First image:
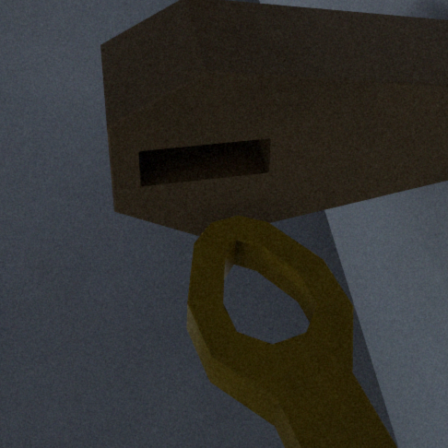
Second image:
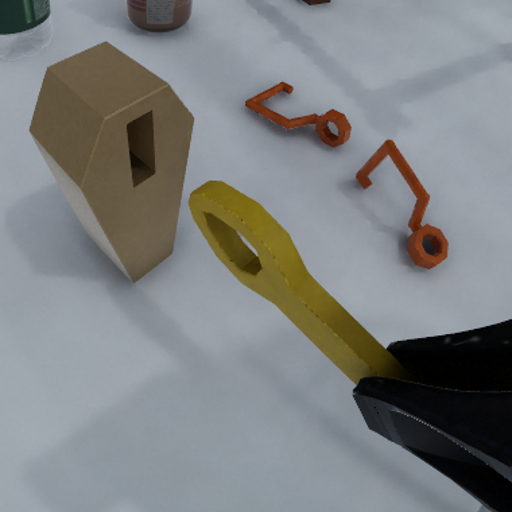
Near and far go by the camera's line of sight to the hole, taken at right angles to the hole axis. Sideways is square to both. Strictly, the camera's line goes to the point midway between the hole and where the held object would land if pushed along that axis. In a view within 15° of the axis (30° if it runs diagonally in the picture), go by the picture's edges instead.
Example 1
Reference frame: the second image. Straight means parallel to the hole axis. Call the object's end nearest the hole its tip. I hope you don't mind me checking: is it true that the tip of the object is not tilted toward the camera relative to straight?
No
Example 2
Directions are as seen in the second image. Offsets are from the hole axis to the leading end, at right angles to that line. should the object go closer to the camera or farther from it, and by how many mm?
closer to the camera, 0.8 mm
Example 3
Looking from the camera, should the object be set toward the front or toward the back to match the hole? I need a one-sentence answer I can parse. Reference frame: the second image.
It should be set toward the front.
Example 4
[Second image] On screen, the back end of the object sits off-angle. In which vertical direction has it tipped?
Down
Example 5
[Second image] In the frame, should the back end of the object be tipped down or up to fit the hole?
up
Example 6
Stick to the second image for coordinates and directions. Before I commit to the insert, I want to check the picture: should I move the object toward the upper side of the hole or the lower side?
Move it toward the lower side in the picture.
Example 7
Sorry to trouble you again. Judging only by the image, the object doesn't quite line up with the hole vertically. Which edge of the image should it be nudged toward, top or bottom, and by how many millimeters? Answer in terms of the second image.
Bottom, 1.6 mm
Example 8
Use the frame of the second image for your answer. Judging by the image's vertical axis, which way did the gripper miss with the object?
Up
